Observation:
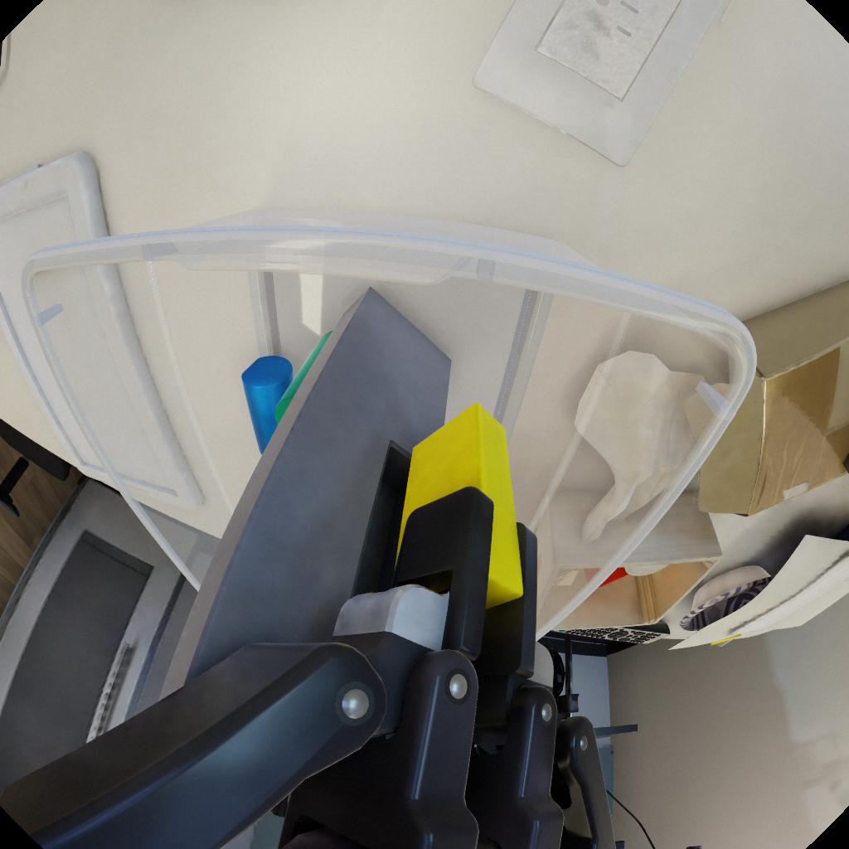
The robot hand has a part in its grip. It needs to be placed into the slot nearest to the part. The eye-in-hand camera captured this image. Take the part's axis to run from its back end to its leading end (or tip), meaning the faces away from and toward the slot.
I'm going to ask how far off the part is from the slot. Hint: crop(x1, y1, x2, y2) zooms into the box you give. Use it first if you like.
crop(220, 340, 610, 730)
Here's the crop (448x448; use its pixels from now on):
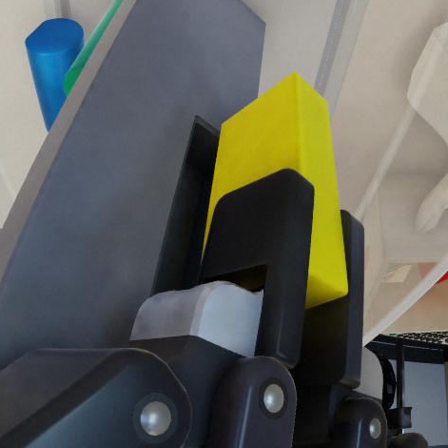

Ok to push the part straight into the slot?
Not yet. Tilt the part's back end 3° down in the image and 4° toward the camera, pivoting on its leading end. Move the part 2.7 mm toward the camera. Then guide it straight in.
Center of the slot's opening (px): (201, 227)
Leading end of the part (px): (229, 215)
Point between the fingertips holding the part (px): (291, 212)
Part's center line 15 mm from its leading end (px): (273, 191)
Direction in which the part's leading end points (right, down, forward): [-0.71, 0.52, 0.47]
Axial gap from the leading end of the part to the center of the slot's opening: 8.1 mm
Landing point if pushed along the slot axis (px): (208, 225)
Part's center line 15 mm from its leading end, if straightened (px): (273, 195)
